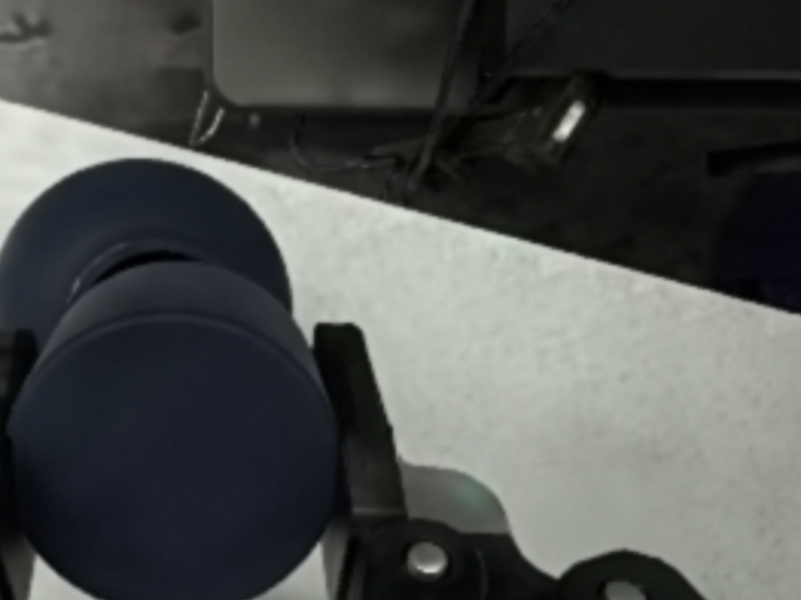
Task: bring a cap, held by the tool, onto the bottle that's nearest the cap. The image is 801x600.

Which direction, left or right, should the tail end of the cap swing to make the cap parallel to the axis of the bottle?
right

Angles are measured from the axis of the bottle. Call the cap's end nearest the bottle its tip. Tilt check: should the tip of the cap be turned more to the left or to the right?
left

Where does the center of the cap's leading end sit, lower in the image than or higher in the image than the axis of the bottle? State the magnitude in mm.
5.1 mm lower

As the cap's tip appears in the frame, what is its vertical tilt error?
Tip tilted up

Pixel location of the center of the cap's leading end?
(179, 396)

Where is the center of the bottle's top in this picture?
(162, 339)

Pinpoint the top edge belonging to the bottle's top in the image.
(160, 238)

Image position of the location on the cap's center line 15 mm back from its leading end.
(176, 434)

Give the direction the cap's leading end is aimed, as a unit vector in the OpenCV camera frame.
[-0.01, -0.38, 0.93]

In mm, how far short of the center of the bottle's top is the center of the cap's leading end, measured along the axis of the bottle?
Unclear from nearly end-on: about 17 to 35 mm. A look from the side would settle it.

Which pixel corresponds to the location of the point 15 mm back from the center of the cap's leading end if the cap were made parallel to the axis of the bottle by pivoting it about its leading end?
(192, 416)

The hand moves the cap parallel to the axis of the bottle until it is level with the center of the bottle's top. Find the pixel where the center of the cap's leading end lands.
(160, 366)
